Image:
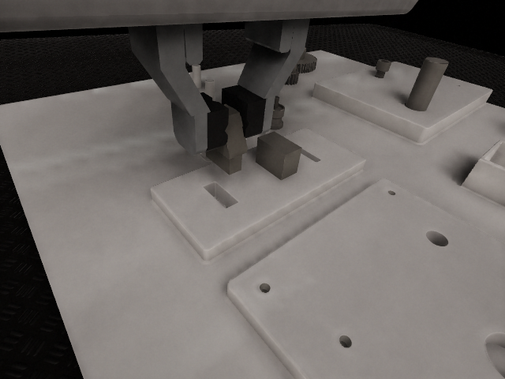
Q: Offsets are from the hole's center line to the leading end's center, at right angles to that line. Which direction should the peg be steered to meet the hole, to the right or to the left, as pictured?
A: It should be steered to the left.
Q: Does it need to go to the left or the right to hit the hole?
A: left
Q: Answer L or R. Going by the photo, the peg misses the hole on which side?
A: R
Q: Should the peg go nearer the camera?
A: Yes
